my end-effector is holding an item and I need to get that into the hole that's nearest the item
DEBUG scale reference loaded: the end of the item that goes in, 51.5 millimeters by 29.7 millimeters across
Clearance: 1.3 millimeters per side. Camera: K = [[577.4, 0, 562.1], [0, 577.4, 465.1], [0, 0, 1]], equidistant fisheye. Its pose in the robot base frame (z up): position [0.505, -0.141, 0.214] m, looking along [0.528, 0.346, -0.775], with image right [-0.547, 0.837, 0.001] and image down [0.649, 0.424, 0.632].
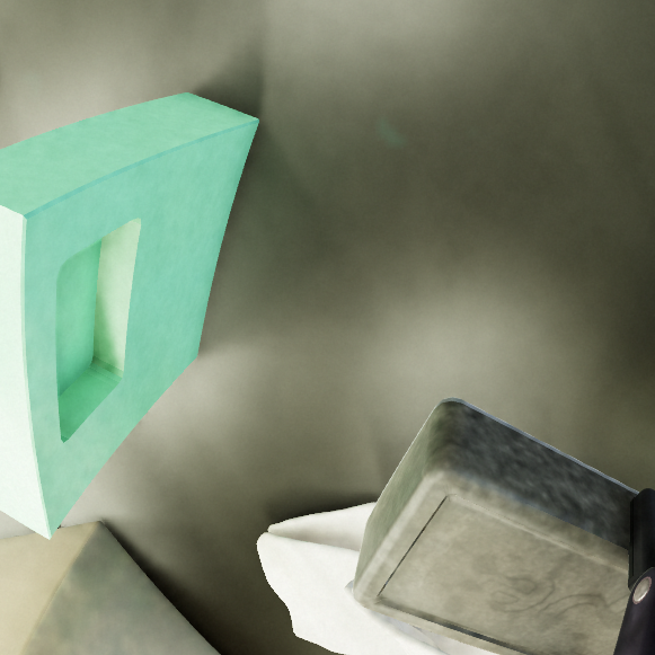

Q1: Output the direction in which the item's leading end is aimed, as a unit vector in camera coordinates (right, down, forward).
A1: [-0.82, -0.42, -0.40]

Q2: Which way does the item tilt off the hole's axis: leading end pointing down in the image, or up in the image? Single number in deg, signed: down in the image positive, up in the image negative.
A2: -1.3

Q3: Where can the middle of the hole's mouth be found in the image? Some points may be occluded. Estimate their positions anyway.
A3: [94, 332]

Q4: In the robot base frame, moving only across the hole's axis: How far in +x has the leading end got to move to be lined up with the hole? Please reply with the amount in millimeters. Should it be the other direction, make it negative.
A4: -2.6

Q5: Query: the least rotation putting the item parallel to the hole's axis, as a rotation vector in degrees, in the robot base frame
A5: [3, 0, 4]

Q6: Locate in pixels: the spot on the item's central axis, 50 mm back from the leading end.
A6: [562, 570]

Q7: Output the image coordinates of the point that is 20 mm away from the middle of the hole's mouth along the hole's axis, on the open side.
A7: [154, 362]

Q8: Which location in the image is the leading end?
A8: [390, 496]

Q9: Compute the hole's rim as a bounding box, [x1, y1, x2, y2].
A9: [57, 213, 143, 447]

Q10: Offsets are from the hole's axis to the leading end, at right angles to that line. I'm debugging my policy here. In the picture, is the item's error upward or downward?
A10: Downward

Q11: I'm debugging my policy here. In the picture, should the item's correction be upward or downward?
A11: Upward

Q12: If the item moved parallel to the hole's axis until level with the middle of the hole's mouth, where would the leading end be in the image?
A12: [82, 351]

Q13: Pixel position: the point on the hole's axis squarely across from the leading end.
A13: [398, 474]

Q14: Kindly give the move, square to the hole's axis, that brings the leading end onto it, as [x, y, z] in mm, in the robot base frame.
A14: [-2.6, -0.1, -5.4]

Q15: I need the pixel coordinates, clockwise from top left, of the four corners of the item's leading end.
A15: [441, 391], [429, 462], [345, 597], [363, 520]

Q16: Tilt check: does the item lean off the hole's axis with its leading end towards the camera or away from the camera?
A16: Towards

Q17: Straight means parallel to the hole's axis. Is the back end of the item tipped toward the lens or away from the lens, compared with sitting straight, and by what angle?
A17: Away from the lens, 4.9°

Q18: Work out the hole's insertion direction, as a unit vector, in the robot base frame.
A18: [0.04, -1.00, 0.00]

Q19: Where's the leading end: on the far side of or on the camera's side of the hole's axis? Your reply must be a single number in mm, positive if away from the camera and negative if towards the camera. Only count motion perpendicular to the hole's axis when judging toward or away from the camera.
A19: -2.1

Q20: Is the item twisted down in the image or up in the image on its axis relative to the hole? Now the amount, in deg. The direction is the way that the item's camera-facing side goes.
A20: Up, 5.5 deg
